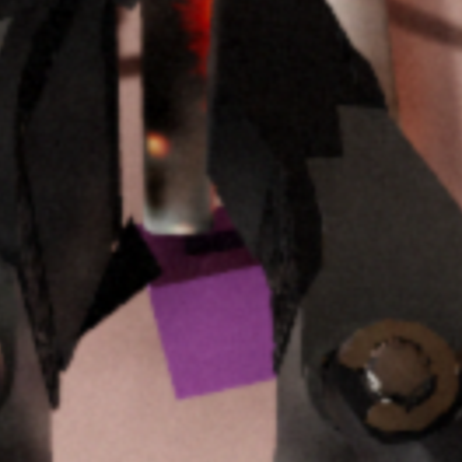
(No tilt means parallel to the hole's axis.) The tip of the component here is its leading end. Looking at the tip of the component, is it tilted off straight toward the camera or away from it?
Toward

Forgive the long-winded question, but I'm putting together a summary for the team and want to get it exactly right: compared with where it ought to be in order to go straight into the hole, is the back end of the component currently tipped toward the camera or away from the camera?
Away

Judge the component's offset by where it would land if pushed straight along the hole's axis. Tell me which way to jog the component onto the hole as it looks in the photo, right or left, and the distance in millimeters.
Right, 4.1 millimeters

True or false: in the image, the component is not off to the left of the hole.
False

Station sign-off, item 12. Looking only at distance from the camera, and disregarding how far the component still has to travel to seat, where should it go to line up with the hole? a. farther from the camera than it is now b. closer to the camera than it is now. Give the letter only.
b

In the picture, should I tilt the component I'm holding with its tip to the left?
No

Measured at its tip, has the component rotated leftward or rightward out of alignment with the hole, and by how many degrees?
Leftward, 10°
